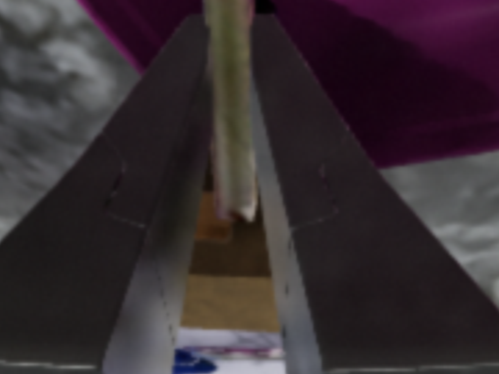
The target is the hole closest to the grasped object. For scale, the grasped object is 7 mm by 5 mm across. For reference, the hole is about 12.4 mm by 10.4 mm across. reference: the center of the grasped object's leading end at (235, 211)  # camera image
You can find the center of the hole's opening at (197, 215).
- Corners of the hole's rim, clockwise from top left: (168, 192), (232, 195), (227, 239), (161, 236)
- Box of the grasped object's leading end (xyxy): [214, 200, 256, 222]
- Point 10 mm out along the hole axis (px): (193, 183)
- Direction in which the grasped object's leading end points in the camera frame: [0.03, 0.83, 0.56]
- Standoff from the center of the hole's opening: 1 mm
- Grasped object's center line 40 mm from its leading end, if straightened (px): (224, 56)
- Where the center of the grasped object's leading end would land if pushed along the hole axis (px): (236, 215)
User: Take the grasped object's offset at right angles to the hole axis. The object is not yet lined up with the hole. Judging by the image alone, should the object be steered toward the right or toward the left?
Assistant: Toward the left
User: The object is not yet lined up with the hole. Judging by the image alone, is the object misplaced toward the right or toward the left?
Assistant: Toward the right
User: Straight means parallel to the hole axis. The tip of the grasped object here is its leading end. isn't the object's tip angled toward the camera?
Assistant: yes
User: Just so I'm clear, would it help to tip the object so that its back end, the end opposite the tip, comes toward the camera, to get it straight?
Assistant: Yes
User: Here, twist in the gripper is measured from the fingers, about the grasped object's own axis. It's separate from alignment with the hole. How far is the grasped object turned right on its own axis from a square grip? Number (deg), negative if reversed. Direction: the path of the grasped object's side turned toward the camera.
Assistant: -9.8
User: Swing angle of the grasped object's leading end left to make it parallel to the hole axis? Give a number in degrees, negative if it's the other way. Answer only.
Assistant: -2.0
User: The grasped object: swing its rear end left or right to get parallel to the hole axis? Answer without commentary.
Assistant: Left
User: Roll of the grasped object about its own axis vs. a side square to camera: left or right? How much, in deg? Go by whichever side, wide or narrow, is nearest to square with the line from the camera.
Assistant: Left, 12.2°
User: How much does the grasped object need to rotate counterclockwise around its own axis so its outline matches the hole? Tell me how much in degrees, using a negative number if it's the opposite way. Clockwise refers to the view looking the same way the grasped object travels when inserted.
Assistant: 6.3
